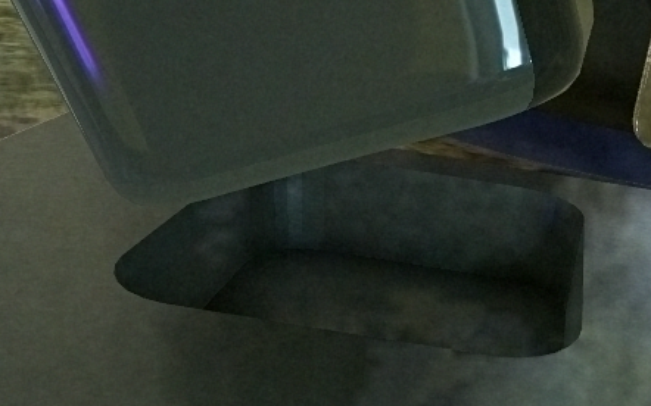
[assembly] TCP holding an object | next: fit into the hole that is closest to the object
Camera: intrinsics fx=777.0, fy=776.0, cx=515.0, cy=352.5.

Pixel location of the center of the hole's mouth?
x=387, y=233
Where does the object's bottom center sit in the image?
x=395, y=117
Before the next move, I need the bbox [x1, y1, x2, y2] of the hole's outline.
[77, 145, 584, 371]
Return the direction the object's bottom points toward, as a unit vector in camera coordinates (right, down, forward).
[0.27, 0.85, 0.44]
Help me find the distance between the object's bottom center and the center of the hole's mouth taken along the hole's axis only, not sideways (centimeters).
1.69 cm
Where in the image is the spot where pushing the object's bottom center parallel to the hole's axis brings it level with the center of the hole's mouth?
x=388, y=233
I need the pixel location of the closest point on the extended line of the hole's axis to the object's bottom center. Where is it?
x=394, y=117
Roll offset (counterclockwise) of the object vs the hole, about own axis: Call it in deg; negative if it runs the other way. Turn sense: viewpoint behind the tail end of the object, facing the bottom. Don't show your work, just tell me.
-2
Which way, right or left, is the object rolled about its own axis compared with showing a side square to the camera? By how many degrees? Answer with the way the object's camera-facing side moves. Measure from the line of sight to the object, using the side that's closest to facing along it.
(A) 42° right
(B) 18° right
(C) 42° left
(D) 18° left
D
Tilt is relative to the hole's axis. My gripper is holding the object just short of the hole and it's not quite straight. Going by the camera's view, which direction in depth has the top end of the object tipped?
Away from the camera
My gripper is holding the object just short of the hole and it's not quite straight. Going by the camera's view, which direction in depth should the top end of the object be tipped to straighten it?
Toward the camera
